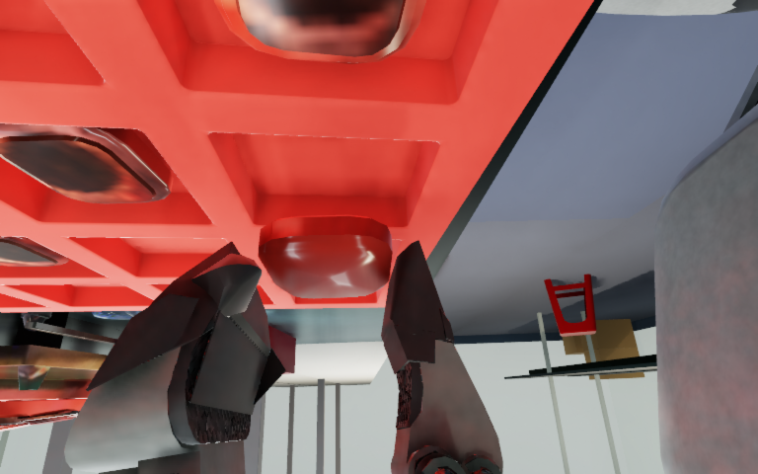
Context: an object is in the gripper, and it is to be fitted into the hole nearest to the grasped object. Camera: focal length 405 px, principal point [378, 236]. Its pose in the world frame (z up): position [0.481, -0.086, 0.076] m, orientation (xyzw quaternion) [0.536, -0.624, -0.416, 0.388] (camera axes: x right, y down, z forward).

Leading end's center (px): [329, 245]
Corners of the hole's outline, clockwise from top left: [205, 133], [445, 139], [407, 227], [252, 227]
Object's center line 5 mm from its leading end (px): [329, 262]
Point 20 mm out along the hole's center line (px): [330, 260]
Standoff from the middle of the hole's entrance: 15 mm
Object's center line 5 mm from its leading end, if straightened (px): [329, 263]
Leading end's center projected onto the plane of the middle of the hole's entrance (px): [329, 196]
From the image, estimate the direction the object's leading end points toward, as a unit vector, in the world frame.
[-0.10, 0.02, -0.99]
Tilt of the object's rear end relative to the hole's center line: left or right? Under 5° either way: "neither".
neither
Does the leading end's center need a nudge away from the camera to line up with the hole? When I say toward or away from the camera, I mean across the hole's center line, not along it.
No
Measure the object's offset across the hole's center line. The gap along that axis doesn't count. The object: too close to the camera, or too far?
Too far
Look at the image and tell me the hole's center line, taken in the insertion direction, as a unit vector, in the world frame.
[0.00, 0.00, -1.00]
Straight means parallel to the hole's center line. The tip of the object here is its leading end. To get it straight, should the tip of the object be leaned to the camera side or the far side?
Lean it 5.9° to the camera side.
